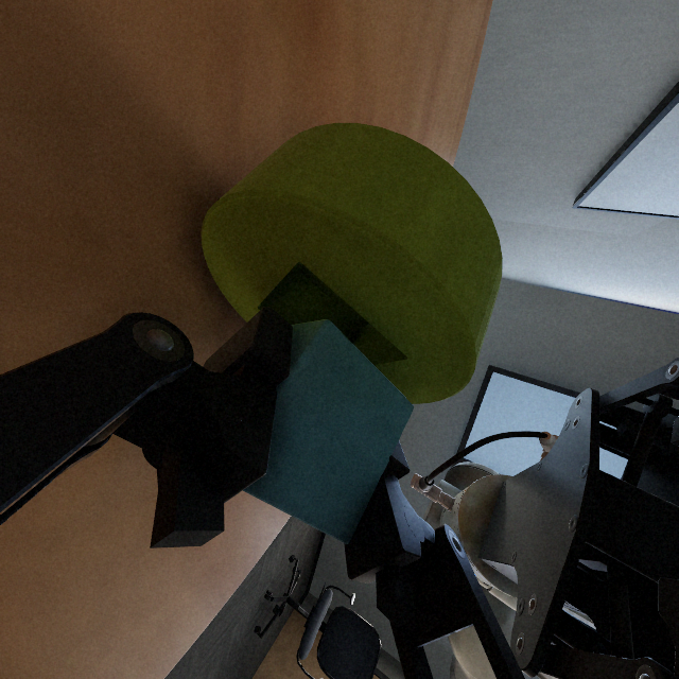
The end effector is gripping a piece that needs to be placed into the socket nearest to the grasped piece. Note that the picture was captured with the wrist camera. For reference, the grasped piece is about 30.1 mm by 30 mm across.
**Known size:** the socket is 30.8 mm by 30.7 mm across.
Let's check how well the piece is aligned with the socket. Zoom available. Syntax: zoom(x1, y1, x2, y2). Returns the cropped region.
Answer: zoom(200, 200, 540, 540)
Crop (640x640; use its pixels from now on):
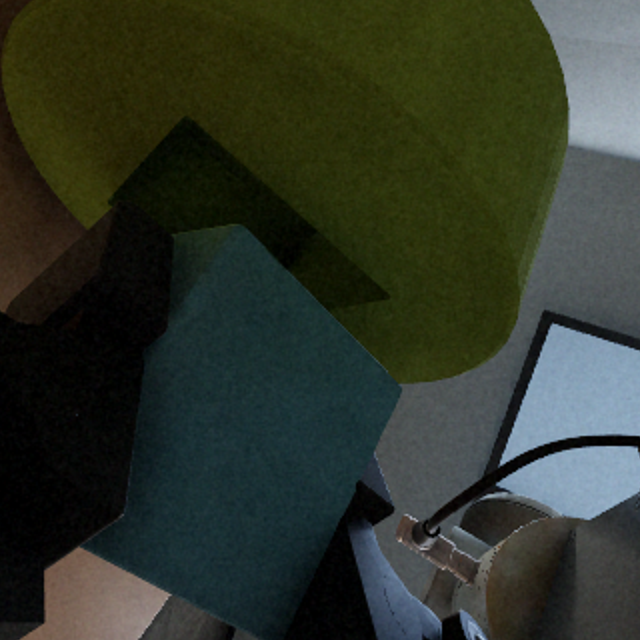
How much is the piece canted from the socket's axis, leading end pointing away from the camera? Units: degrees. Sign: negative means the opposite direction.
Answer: -4
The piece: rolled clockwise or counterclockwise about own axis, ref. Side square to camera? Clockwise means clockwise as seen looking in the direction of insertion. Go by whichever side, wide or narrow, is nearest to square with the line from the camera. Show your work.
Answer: Across its leading end, its midline runs from (172, 231) to (323, 370)
Square to the camera, that would run from (159, 245) to (352, 370)
So it's rolled about 30° clockwise
So: Clockwise
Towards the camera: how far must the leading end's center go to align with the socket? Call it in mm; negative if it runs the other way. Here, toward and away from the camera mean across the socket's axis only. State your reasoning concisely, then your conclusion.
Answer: Leading end at (254, 307), socket at (232, 244)
Gap along the axis ≈ 5.1 mm
Pushed straight in, it lands at (272, 276)
Its miss has a component of 7.0 px away from the camera
Scale that way ≈ 3.26 px/mm
Offset = 7.0 / 3.26 = 2.1 mm
So: 2.1
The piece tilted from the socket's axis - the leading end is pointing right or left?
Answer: Right
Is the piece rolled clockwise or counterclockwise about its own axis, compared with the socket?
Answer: Clockwise
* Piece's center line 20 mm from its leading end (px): (166, 445)
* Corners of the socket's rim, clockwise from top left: (186, 113), (393, 298), (260, 321), (105, 201)
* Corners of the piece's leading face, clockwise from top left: (126, 239), (241, 220), (406, 388), (262, 357)
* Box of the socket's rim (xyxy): [105, 113, 393, 321]
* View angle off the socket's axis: 64 degrees
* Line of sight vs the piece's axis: 72 degrees
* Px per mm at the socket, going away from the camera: 3.4
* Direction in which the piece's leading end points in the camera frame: [0.51, -0.77, 0.38]
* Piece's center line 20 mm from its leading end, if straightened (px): (173, 449)
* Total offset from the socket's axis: 7.1 mm
